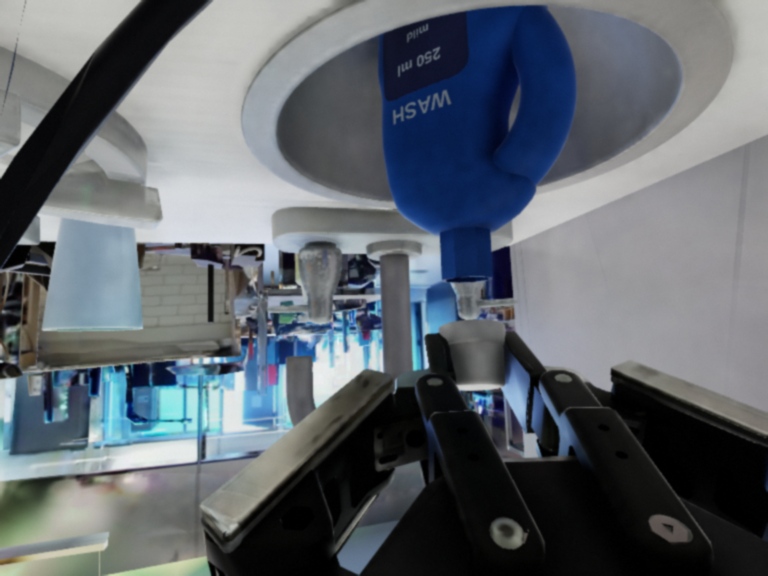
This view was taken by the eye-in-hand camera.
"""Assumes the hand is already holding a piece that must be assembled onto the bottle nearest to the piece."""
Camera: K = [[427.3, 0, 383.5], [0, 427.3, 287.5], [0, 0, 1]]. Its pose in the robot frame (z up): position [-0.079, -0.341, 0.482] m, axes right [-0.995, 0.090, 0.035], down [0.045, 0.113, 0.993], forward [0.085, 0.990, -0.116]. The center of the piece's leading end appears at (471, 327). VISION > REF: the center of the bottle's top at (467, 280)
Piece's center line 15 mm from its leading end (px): (474, 366)
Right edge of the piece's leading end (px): (504, 325)
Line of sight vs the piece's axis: 76°
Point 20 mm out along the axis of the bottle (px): (470, 332)

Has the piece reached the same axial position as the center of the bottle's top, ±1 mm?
No
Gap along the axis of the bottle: 18.1 mm
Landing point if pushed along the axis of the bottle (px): (468, 281)
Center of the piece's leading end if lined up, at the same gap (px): (470, 327)

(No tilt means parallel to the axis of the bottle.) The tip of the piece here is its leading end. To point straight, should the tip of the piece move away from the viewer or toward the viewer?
toward

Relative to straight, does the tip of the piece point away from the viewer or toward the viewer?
away

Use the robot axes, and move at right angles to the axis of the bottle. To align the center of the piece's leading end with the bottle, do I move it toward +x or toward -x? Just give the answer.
+x

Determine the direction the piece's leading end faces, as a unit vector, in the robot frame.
[-0.01, 0.22, -0.97]

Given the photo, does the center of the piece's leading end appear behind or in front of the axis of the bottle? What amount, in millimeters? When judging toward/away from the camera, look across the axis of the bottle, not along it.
Can't tell exactly from this view: somewhere between 2.0 mm behind and 15.0 mm behind. I'd look again from closer, or from another side.

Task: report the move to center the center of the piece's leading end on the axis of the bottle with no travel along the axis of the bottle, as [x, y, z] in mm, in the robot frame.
[0.9, -5.2, 0.0]

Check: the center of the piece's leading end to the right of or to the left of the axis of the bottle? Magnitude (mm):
0.4 mm right

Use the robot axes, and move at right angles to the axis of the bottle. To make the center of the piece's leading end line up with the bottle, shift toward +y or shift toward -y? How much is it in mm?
Unclear from this view: somewhere between 11.0 mm -y and 1.0 mm -y. A closer look or another angle would help.
